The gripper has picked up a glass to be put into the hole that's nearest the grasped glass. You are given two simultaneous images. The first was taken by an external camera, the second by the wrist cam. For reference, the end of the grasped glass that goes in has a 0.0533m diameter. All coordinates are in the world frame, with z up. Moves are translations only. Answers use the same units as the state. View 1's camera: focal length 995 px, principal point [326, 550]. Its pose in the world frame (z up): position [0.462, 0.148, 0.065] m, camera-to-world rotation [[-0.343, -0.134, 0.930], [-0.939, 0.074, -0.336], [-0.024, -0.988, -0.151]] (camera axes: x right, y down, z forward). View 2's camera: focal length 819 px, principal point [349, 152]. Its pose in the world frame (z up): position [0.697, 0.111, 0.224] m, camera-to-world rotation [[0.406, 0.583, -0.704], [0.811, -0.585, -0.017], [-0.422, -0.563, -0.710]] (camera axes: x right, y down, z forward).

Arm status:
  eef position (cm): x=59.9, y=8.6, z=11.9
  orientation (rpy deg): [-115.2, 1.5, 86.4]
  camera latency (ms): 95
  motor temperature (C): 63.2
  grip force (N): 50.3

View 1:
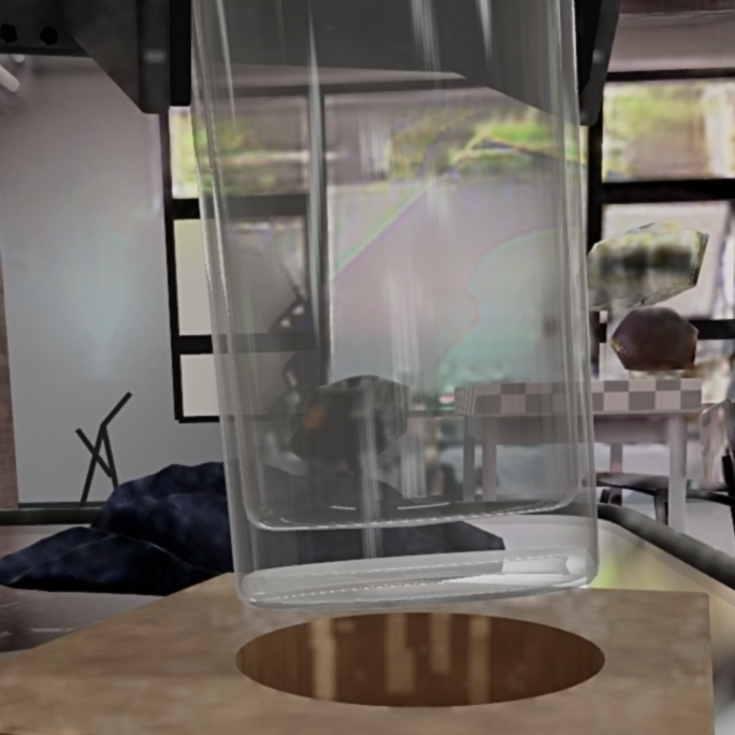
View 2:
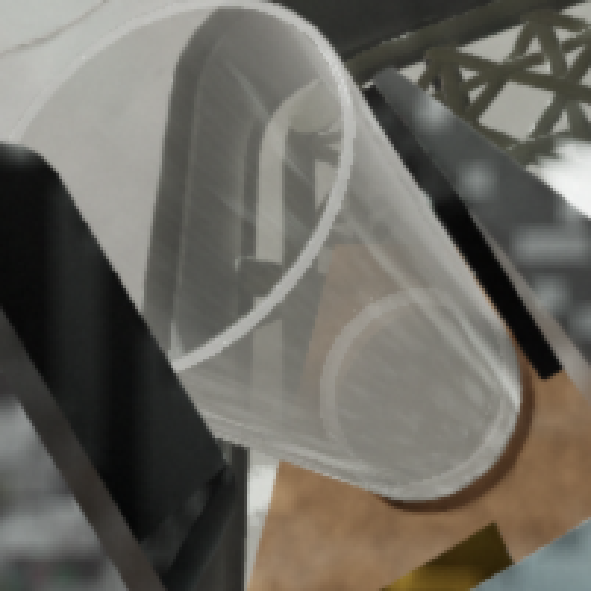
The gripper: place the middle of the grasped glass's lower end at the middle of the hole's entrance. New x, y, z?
x=59.9, y=8.6, z=11.0
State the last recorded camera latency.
95 ms
